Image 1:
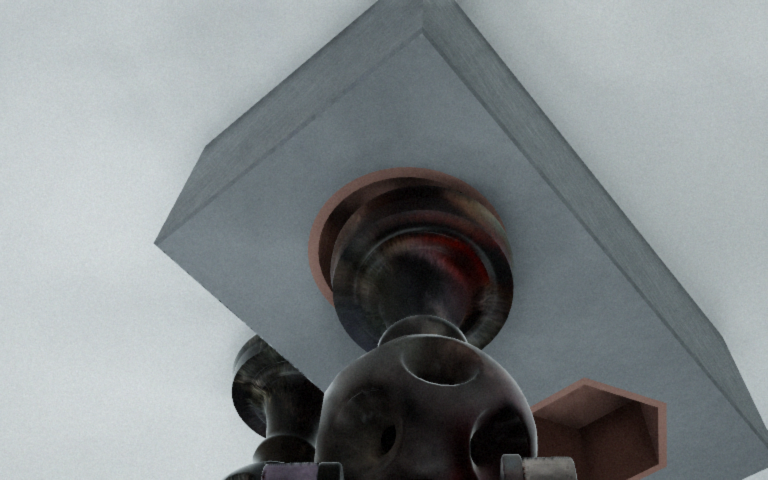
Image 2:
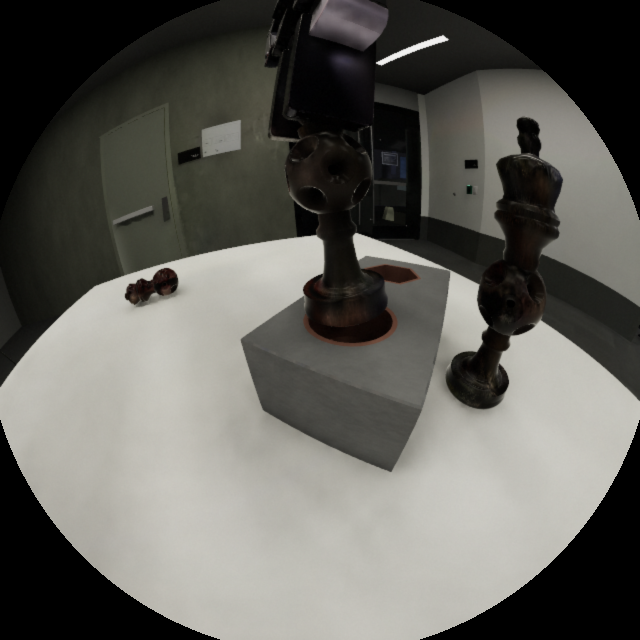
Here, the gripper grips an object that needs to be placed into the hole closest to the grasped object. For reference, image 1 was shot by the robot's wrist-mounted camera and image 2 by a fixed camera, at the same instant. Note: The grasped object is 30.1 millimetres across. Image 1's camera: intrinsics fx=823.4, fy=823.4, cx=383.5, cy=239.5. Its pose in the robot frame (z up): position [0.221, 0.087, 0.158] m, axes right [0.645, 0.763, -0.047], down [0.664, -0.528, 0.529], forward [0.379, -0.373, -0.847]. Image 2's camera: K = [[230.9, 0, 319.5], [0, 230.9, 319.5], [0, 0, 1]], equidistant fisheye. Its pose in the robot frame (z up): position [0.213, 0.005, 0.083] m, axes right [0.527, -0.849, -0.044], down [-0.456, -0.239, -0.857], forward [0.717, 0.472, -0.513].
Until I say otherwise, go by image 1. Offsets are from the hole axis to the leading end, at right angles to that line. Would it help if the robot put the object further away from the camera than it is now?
Yes

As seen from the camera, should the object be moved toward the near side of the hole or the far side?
far
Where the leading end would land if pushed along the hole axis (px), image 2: [346, 315]
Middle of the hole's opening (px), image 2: [350, 317]
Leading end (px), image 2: [346, 304]
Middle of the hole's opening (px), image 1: [408, 257]
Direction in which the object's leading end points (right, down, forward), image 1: [0.03, -0.42, 0.91]
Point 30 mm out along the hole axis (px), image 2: [351, 235]
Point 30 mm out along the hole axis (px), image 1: [403, 373]
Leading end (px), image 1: [421, 267]
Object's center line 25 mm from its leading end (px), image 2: [337, 237]

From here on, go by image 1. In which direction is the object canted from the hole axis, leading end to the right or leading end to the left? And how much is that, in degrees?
1° left

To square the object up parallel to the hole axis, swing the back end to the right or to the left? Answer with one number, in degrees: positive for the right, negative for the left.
-1
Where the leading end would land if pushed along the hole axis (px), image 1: [422, 253]
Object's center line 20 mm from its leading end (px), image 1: [423, 330]
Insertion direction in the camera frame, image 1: [0.05, -0.53, 0.85]

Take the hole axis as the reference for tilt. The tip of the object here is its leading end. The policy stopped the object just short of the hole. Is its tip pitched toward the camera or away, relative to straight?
Its tip is pitched away from the camera.

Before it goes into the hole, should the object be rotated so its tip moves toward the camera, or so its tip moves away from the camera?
It should be rotated so its tip moves toward the camera.
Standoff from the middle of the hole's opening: 4.2 mm
